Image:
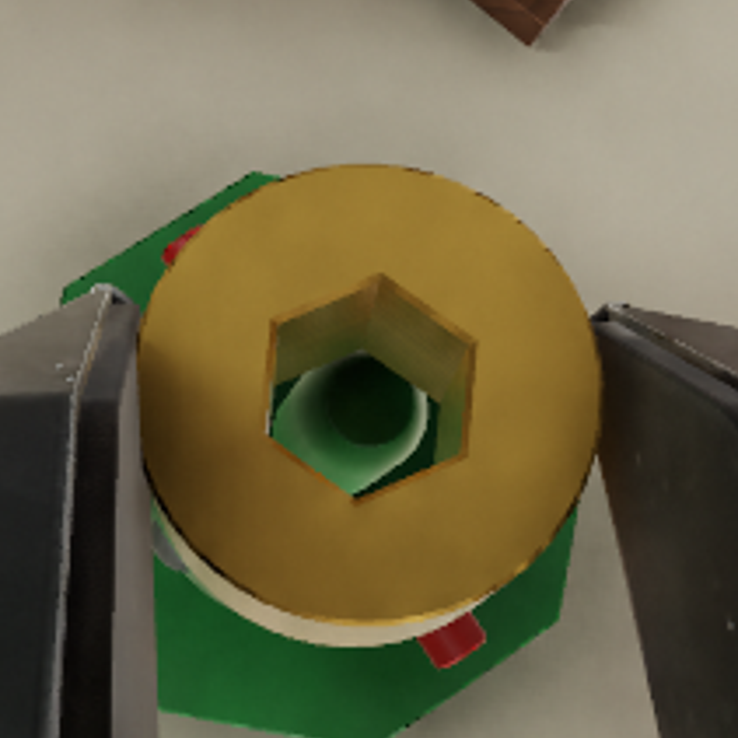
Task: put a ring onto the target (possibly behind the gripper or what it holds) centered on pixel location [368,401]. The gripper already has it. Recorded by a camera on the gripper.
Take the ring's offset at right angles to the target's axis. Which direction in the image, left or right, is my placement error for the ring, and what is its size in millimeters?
Left, 1.5 mm
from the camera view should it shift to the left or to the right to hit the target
to the right
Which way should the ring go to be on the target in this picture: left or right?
right
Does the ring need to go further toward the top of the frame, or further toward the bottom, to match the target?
Further toward the top
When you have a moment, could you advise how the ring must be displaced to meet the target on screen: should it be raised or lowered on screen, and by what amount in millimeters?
Raised, 3.1 mm
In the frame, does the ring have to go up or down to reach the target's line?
It has to go up in the frame.
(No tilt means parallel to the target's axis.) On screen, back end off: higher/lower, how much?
Higher, 2°
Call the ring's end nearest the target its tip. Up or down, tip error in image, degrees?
Down 2°
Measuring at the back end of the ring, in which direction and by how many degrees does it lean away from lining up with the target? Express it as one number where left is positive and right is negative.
+6°
